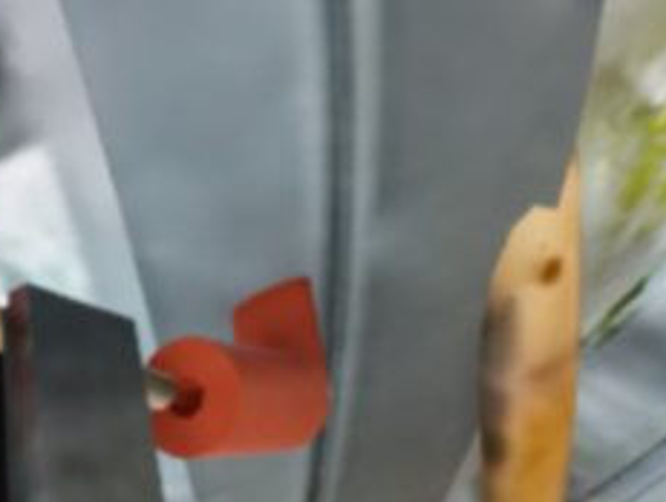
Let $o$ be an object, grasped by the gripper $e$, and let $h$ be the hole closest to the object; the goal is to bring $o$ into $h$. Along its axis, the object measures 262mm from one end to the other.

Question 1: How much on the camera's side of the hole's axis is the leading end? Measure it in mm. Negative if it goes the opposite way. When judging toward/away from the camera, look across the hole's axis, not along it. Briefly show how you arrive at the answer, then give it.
Leading end at (165, 393), hole at (185, 397)
Gap along the axis ≈ 2.4 mm
Pushed straight in, it lands at (172, 394)
Its miss has a component of 13.4 px farther from the camera
Scale that way ≈ 4.74 px/mm
Offset = 13.4 / 4.74 = 2.8 mm
Final answer: -2.8
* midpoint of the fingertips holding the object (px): (40, 330)
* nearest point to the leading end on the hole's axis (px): (178, 397)
